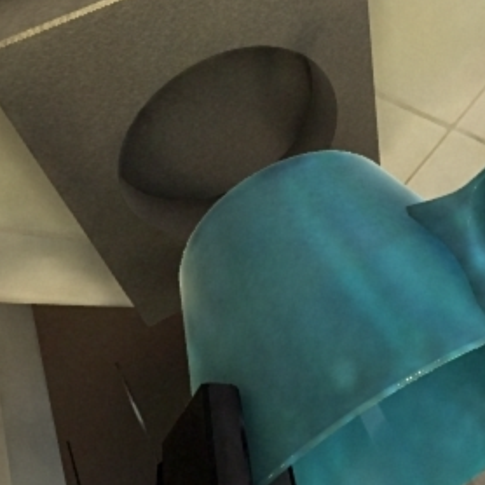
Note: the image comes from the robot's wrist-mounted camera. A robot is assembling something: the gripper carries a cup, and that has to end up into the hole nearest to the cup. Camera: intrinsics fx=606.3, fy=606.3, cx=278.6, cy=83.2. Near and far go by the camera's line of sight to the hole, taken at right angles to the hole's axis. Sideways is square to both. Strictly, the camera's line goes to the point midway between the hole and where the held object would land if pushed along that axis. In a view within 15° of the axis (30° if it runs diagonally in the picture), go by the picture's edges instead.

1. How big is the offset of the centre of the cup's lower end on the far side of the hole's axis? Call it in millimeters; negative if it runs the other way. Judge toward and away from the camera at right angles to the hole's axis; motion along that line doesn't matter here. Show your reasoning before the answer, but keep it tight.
Leading end at [290, 235], hole at [237, 149]
Gap along the axis ≈ 35.3 mm
Pushed straight in, it lands at [241, 157]
Its miss has a component of 9.7 px away from the camera
Scale that way ≈ 2.02 px/mm
Offset = 9.7 / 2.02 = 4.8 mm
=> 4.8
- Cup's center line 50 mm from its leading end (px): [384, 396]
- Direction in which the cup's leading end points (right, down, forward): [-0.42, -0.56, 0.71]
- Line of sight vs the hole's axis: 48°
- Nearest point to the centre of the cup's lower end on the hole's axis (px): [286, 227]
